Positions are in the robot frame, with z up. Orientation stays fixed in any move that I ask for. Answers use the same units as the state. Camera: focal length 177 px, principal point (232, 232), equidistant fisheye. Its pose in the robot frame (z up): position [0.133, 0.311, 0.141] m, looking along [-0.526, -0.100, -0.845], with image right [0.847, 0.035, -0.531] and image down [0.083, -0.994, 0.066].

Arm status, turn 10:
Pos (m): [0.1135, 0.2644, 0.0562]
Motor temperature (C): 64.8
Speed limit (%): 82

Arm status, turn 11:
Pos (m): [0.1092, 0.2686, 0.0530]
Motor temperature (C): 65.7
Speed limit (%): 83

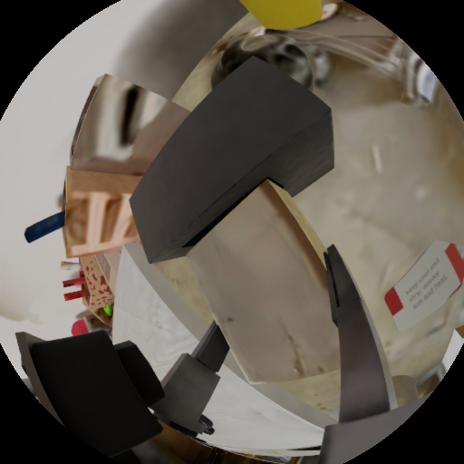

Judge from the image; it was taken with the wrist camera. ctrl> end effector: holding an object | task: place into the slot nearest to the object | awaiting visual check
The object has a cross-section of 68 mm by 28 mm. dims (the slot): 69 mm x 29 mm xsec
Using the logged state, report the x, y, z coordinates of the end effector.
[0.1092, 0.2686, 0.0530]

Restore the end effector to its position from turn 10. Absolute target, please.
[0.1135, 0.2644, 0.0562]
